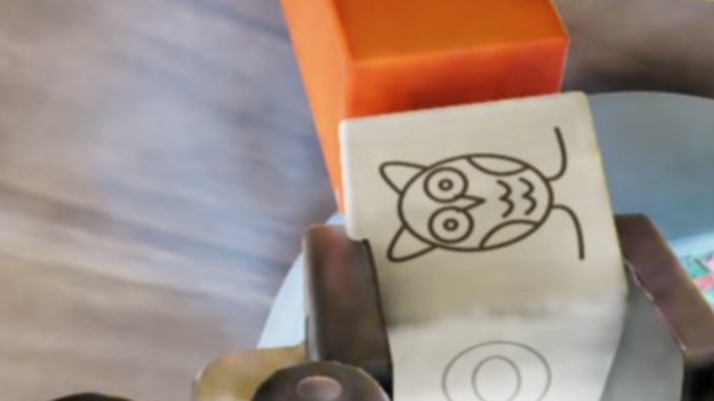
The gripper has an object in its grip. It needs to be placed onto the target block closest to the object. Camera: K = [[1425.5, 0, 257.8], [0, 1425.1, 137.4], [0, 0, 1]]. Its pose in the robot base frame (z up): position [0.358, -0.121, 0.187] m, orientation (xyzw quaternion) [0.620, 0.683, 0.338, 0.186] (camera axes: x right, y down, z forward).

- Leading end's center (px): (467, 175)
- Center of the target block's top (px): (451, 133)
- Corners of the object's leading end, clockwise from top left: (337, 116), (586, 85), (584, 228), (364, 253)
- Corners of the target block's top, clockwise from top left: (347, 63), (573, 36), (543, 194), (339, 221)
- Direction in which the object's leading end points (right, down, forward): [-0.02, -0.78, 0.63]
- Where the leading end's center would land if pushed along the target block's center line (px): (452, 137)

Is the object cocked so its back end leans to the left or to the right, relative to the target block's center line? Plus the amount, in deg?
Left, 10°

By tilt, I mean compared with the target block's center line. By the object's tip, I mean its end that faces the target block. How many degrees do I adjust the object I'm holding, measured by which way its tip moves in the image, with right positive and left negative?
-10°

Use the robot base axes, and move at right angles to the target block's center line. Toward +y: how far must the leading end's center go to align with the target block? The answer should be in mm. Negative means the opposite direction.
-0.4

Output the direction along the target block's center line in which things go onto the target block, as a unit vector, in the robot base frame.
[0.00, 0.00, -1.00]

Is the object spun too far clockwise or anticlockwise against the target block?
anticlockwise

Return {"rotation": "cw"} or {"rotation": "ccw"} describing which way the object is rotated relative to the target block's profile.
{"rotation": "ccw"}

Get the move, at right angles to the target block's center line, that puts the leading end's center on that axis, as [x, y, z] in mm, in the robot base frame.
[-0.7, -0.4, 0.0]

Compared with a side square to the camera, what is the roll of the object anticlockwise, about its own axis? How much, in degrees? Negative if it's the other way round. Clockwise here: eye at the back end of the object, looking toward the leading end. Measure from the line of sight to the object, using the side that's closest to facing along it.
-2

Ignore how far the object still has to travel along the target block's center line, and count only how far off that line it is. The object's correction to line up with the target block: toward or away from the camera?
Toward

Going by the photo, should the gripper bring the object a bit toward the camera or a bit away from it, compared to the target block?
A bit toward the camera, 0.8 mm.

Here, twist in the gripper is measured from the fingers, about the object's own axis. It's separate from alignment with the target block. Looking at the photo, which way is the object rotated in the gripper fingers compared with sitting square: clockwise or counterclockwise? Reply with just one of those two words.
counterclockwise

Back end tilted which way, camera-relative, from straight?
Away from the camera.

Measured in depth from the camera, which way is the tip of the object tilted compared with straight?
Toward the camera
